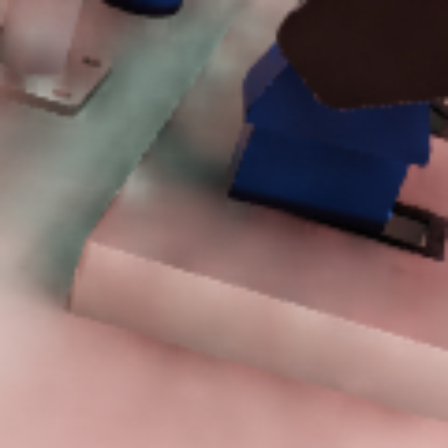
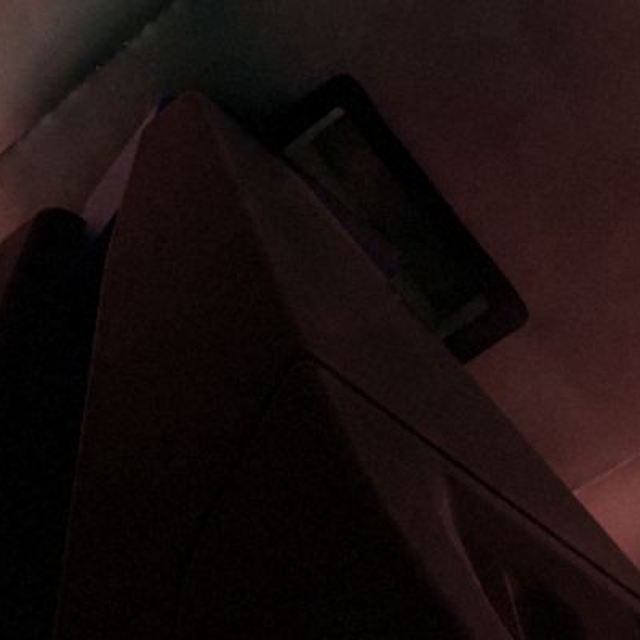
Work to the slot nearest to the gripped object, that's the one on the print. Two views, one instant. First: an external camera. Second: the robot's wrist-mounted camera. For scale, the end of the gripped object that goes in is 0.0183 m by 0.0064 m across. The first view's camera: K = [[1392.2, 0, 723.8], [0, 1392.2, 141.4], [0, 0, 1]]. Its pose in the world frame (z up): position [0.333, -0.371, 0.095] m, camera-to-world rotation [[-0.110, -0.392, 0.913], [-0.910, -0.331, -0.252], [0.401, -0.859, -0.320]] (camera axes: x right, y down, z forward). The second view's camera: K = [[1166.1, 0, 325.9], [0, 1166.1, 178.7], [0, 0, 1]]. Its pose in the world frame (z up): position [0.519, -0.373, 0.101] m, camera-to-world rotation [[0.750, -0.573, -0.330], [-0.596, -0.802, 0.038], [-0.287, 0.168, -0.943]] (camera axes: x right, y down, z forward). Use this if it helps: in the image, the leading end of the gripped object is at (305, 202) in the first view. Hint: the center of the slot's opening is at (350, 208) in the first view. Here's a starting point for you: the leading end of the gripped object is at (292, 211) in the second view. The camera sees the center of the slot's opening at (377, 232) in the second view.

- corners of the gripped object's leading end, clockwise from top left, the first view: (226, 171), (377, 206), (383, 233), (227, 198)
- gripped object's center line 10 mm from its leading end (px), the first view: (333, 130)
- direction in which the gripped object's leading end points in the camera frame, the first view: [-0.41, 0.86, 0.31]
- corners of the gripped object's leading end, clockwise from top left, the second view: (228, 105), (407, 259), (357, 318), (182, 166)
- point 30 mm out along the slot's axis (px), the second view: (239, 352)
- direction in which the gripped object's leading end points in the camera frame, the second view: [0.27, -0.18, 0.94]
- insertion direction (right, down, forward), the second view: [0.29, -0.17, 0.94]
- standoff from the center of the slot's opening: 1.0 mm
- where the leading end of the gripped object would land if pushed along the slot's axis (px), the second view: (297, 209)
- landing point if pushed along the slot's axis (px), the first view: (302, 210)

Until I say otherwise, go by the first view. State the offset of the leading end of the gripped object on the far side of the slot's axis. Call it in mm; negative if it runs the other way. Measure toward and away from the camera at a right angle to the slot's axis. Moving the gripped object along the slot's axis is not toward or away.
-4.3

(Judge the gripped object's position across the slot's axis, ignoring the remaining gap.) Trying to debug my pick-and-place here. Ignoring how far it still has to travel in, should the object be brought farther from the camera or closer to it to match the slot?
Farther

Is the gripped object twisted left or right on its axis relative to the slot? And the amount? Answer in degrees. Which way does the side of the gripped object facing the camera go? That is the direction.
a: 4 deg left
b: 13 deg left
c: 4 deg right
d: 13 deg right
d

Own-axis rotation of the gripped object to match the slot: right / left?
left

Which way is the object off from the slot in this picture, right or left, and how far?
Left, 5.2 mm

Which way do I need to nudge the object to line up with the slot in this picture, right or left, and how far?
Right, 5.2 mm

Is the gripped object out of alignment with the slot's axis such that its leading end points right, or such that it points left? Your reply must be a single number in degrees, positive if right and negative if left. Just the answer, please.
-1

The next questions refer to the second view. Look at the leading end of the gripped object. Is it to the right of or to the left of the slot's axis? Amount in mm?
left, 6.6 mm

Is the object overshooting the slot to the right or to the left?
left

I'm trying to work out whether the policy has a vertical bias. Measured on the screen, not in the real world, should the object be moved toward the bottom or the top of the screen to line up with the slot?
Bottom
